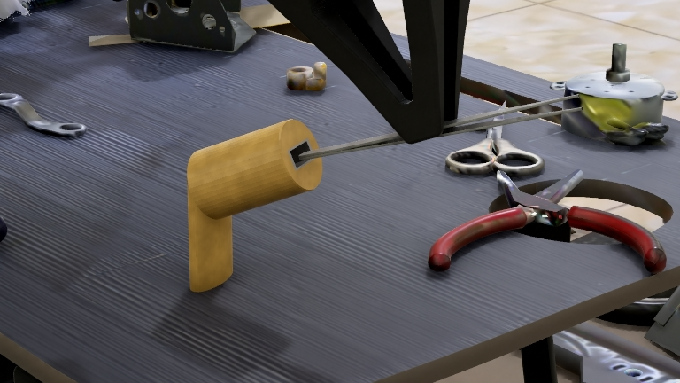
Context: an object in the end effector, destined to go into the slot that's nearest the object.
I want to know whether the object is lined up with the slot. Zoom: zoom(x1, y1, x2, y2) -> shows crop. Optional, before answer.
zoom(270, 70, 400, 200)
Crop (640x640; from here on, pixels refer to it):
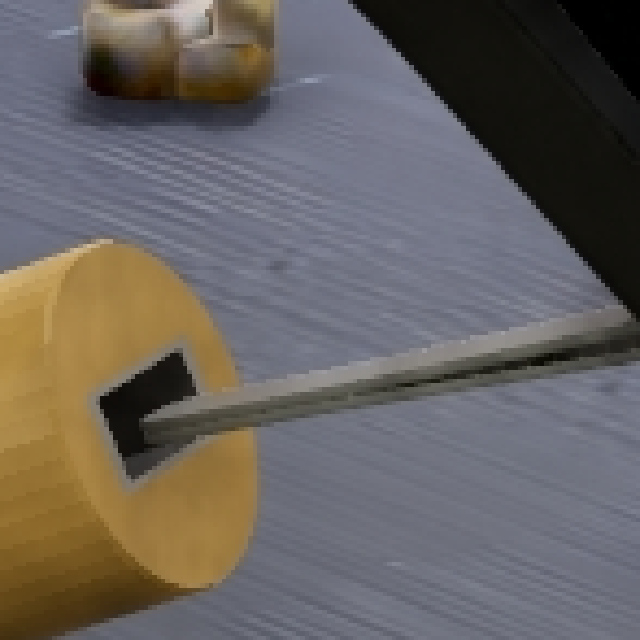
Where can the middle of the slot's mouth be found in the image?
[155, 414]
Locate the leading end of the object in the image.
[155, 424]
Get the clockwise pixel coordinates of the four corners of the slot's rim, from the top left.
[97, 399], [179, 348], [212, 429], [130, 482]
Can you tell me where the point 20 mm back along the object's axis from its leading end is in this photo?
[378, 381]
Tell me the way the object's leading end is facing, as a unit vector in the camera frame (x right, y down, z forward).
[-0.85, 0.15, 0.50]
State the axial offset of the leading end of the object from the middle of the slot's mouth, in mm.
0.6 mm
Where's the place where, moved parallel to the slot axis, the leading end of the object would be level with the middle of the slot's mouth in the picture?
[149, 426]
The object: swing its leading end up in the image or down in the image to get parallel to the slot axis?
down
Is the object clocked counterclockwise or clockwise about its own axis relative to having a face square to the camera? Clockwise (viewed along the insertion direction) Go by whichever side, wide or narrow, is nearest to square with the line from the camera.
counterclockwise
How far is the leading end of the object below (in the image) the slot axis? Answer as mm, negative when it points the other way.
0.7
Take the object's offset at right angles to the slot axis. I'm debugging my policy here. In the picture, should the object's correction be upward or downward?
Upward
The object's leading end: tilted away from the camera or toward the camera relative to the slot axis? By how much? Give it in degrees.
0 degrees
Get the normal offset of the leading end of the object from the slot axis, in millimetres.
1.6 mm
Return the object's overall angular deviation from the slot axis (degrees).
6 degrees
